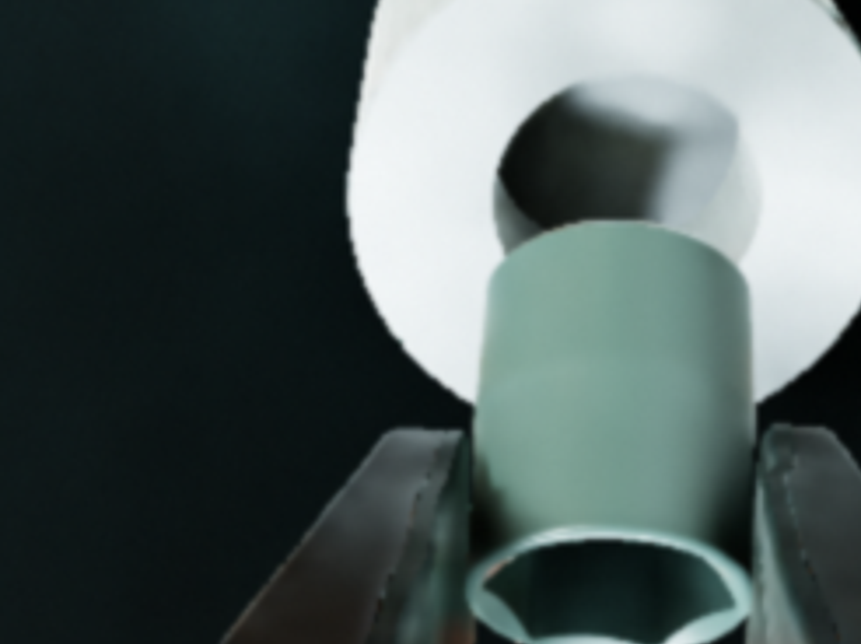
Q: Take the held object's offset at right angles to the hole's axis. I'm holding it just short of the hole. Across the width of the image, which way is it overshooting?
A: To the left.
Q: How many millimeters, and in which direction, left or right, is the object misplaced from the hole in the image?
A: 2 mm, left
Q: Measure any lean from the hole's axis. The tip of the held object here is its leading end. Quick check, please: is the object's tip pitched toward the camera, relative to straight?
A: Yes
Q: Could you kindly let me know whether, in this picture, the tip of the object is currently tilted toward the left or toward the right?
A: The tip is tilted toward the right.
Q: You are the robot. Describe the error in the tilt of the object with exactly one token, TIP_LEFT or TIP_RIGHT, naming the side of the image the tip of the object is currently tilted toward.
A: TIP_RIGHT
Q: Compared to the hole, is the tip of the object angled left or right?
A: Right.
